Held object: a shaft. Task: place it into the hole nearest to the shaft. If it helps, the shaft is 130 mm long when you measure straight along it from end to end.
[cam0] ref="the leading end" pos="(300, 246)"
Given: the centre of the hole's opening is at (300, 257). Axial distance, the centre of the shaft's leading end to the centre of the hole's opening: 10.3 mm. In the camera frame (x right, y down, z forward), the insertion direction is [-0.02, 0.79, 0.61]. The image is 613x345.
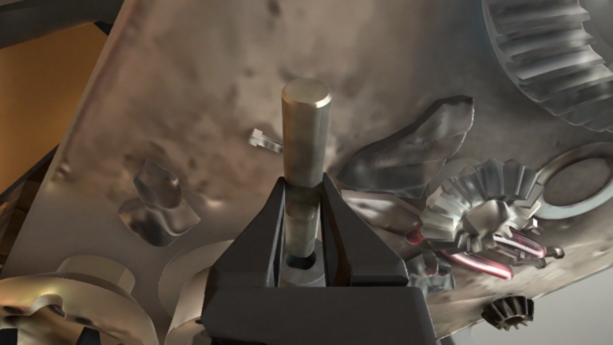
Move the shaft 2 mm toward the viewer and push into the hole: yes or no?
No. Tilt the shaft's tail end 12° away from the viewer, pivoting on its leading end. Then make that move, and slide it straight in.
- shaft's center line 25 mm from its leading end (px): (300, 228)
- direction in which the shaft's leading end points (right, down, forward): [-0.04, 0.65, 0.76]
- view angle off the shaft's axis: 27°
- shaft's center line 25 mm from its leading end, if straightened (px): (300, 222)
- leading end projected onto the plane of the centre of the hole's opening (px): (300, 255)
